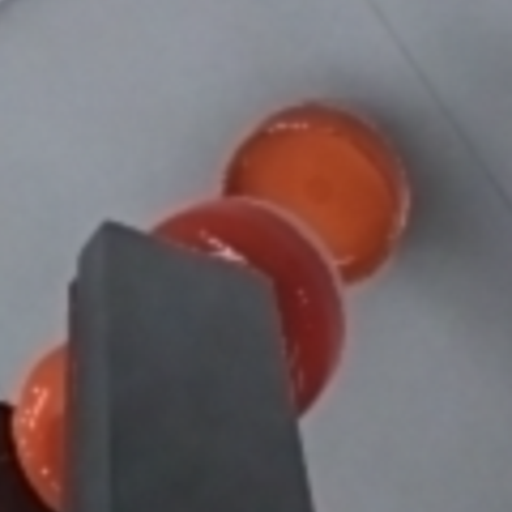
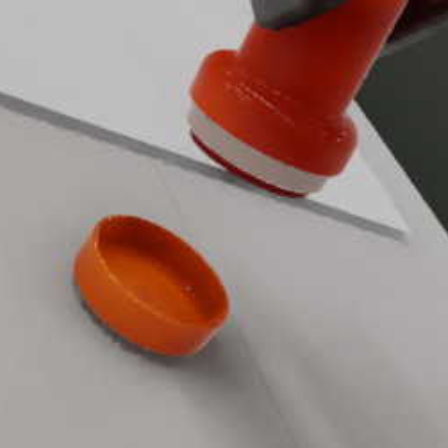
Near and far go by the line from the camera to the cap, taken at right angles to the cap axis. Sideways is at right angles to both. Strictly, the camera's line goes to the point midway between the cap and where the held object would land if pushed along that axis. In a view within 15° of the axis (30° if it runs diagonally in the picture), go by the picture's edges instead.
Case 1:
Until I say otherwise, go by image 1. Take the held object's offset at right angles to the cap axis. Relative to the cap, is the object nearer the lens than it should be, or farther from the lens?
Nearer
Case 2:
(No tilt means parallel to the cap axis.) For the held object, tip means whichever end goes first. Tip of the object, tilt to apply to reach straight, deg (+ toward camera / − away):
2°
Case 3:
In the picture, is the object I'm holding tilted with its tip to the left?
No
